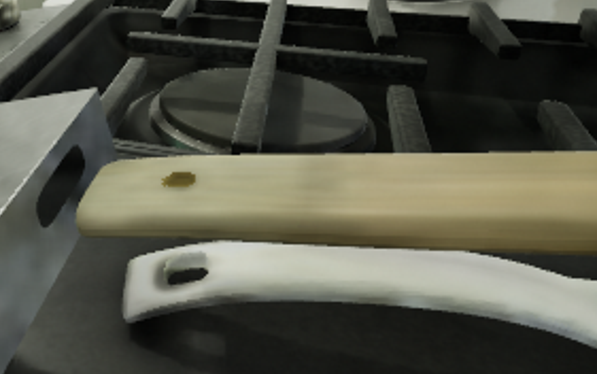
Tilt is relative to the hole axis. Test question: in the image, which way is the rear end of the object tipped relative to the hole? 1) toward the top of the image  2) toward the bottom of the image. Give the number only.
2
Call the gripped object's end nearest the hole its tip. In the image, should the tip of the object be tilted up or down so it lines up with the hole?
down
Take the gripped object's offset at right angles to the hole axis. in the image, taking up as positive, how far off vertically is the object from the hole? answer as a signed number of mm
-3.2 mm
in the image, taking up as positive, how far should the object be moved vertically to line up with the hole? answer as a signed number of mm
+3.2 mm
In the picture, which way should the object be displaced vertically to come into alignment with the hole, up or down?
Up
